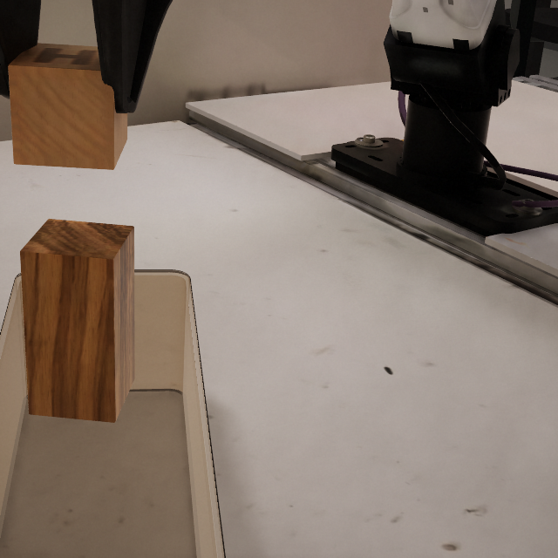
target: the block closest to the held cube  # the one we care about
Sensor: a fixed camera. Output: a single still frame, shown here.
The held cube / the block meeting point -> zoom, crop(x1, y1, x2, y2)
crop(0, 0, 290, 290)
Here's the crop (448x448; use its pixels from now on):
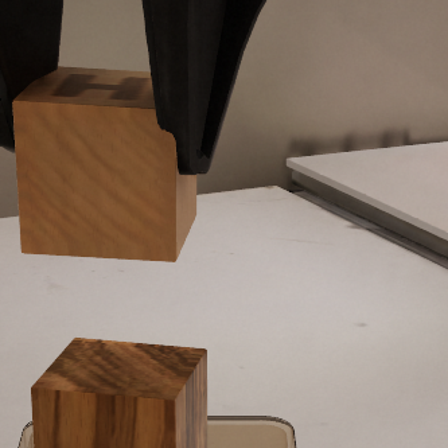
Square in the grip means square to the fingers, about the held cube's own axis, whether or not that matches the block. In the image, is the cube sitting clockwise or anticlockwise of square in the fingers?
anticlockwise
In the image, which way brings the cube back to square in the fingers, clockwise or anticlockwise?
clockwise
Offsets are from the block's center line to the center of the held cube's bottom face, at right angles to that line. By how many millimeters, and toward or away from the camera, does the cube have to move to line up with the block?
1 mm toward the camera.
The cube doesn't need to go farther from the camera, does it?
No, it doesn't.
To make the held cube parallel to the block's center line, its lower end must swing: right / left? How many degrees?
Left, 0.1 degrees
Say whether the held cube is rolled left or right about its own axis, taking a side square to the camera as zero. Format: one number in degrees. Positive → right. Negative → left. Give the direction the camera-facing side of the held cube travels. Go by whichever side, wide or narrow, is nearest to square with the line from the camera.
-10.9
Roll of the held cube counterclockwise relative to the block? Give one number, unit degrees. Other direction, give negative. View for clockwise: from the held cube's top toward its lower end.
5.5
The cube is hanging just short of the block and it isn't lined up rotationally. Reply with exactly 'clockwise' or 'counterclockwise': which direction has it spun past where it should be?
counterclockwise
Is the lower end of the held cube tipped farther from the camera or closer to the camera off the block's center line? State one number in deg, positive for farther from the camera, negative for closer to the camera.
1.5
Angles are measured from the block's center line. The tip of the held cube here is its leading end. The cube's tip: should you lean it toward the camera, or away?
toward
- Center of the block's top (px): (122, 366)
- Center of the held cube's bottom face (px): (112, 234)
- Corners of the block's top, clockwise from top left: (73, 335), (208, 347), (175, 400), (28, 387)
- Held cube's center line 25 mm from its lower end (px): (109, 109)
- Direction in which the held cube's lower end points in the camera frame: [-0.06, 0.90, 0.43]
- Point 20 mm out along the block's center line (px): (119, 273)
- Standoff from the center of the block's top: 28 mm
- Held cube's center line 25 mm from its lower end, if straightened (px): (109, 109)
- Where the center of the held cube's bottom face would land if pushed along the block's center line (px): (116, 364)
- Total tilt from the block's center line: 1.5 degrees
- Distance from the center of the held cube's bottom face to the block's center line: 2 mm
